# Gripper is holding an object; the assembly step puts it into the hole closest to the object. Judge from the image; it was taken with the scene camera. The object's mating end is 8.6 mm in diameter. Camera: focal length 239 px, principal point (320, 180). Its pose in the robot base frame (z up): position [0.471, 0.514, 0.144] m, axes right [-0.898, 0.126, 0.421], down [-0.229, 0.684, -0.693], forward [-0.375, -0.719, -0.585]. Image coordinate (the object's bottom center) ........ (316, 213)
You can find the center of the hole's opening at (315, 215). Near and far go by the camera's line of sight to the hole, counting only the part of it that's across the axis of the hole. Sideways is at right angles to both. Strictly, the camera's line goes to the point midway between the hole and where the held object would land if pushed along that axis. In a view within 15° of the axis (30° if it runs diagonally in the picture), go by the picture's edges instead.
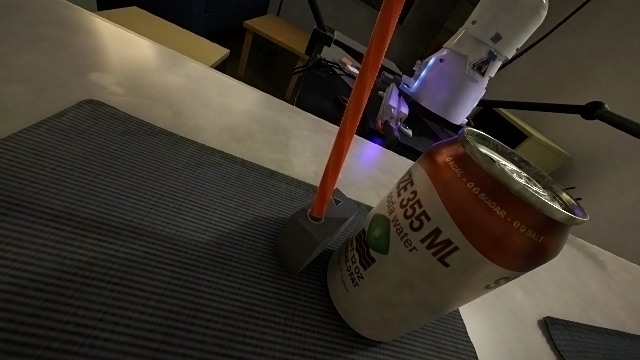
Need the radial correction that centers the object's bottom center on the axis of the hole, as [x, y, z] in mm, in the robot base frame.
[-0.2, 0.0, 0.0]

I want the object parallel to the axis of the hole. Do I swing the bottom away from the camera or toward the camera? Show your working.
If it were straight, the object would be seen about 47° from end-on
It's seen about 60° from end-on
Its tail end leans 60 - 47 = 13° away from the camera, so its bottom points toward the camera
So: away

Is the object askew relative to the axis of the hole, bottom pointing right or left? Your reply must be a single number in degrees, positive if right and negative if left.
12

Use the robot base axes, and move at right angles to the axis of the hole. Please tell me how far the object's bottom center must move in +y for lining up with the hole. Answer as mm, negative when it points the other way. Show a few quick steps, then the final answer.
Move right ≈ 0.1 mm, along [-0.84, 0.54, 0.00]
Move away from the camera ≈ 0.1 mm, along [-0.54, -0.84, 0.00]
y: 0.1 × 0.54 + 0.1 × -0.84 = 0.0 mm
So: 0.0
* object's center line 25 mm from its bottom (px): (330, 177)
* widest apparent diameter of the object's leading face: 14 px
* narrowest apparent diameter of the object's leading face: 7 px
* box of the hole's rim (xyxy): [308, 209, 323, 222]
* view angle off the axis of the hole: 46°
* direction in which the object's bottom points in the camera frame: [-0.30, 0.87, 0.38]
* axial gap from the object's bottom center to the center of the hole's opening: 2.0 mm
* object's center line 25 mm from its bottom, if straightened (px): (335, 185)
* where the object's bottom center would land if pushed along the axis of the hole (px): (315, 215)
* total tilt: 17°
